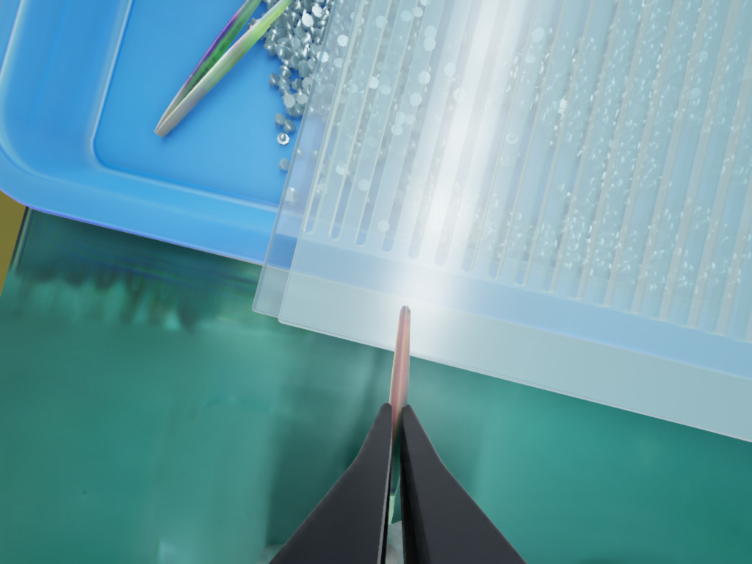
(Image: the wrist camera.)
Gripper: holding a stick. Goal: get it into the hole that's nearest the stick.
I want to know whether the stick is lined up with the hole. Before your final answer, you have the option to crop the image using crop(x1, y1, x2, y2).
crop(300, 384, 480, 564)
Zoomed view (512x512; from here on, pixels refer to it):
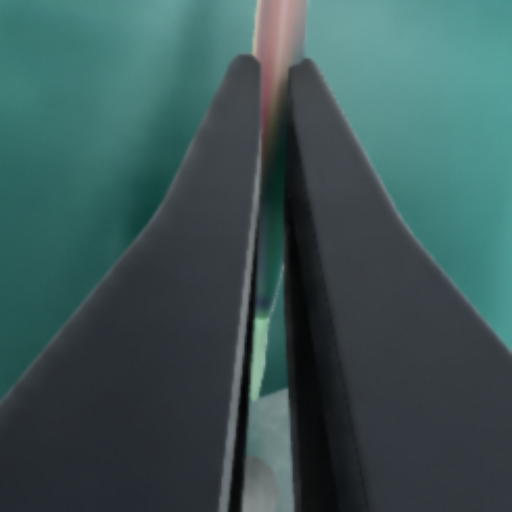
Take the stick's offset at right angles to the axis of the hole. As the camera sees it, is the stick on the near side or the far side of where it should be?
the far side
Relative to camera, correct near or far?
Near
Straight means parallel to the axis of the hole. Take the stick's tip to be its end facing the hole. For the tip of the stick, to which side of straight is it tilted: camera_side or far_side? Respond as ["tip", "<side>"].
["tip", "camera_side"]
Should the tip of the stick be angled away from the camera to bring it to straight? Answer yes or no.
yes
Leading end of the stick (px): (253, 397)
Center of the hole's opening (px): (248, 489)
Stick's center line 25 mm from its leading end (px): (266, 222)
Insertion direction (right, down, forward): [-0.05, 0.96, 0.29]
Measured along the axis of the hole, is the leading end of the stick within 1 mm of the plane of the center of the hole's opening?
No
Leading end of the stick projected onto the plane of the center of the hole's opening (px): (248, 460)
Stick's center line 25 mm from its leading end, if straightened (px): (266, 245)
